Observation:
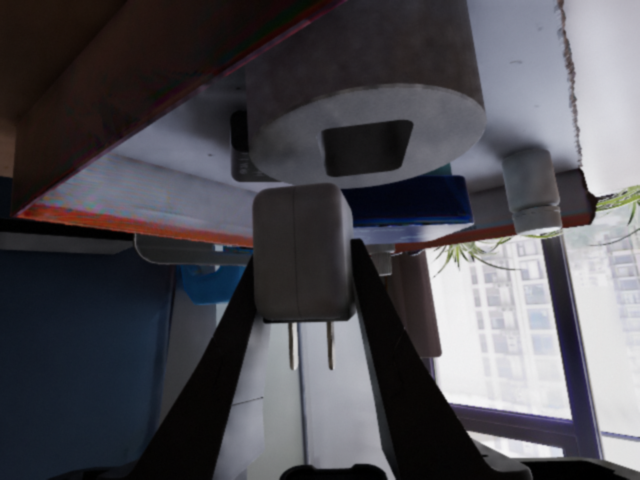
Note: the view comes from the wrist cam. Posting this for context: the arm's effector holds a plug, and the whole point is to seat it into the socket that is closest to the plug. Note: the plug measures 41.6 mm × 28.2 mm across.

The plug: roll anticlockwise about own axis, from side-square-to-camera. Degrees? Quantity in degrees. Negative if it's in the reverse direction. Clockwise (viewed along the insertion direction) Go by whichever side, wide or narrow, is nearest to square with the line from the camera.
+12

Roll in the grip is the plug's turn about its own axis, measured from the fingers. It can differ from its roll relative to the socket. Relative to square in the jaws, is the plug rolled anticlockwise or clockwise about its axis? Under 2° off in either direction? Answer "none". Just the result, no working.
anticlockwise

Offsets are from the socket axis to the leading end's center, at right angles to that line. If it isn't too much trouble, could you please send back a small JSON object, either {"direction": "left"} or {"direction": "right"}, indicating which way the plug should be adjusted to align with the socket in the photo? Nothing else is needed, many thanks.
{"direction": "right"}

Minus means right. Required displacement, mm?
-21.6 mm

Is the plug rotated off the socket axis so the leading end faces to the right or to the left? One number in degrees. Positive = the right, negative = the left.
+2

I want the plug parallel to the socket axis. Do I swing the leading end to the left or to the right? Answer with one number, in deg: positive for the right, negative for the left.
-2

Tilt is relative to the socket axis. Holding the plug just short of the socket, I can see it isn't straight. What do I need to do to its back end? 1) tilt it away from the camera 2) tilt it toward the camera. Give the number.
2

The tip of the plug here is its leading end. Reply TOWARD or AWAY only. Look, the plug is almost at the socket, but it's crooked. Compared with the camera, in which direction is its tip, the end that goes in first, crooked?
TOWARD

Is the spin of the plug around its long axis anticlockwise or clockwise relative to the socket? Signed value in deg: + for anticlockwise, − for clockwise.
+5

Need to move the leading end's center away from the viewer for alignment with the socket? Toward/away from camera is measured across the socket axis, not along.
yes

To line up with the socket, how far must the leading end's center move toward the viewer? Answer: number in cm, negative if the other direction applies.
-0.24

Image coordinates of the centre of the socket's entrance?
[363, 153]

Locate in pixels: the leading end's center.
[307, 195]

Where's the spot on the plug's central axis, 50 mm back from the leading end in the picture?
[313, 340]

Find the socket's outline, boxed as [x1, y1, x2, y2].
[314, 117, 415, 178]

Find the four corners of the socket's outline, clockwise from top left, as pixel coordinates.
[314, 130], [415, 117], [400, 169], [327, 178]

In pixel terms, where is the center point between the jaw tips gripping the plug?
[314, 243]

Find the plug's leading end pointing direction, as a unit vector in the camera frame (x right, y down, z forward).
[-0.05, -0.99, 0.12]

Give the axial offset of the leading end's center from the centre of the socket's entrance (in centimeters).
1.48 cm

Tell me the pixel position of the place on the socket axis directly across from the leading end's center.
[368, 192]

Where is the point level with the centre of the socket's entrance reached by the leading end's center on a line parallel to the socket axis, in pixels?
[304, 156]
